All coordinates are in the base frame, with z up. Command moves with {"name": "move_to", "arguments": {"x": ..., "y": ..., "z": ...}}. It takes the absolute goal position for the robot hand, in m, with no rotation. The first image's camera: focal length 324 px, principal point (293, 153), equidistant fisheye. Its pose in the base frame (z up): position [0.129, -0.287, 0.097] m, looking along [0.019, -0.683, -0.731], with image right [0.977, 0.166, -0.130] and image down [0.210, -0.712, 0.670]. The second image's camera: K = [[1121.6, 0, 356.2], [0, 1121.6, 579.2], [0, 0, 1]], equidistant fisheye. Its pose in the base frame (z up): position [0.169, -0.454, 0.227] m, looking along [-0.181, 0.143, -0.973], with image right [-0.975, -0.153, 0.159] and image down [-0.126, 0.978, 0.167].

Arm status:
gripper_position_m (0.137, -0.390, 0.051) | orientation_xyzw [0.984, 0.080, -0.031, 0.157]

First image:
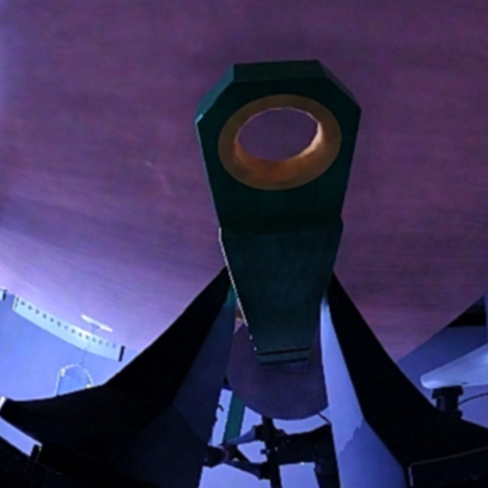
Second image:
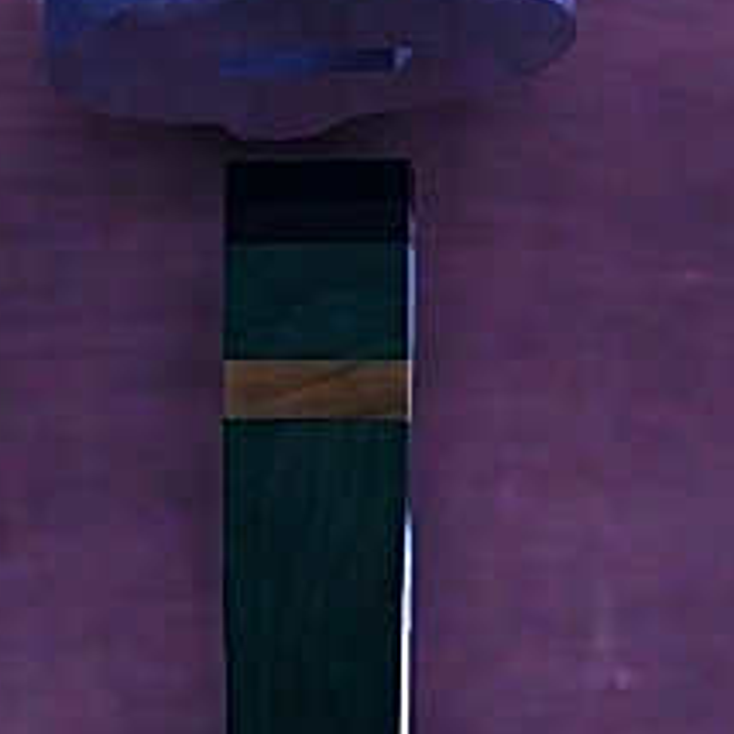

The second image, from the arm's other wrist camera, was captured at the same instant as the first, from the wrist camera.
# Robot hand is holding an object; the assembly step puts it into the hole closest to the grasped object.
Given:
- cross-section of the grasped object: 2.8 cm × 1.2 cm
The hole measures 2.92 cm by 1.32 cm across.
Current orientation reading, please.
[0.984, 0.080, -0.031, 0.157]
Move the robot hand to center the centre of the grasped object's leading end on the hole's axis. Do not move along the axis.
{"name": "move_to", "arguments": {"x": 0.137, "y": -0.390, "z": 0.052}}
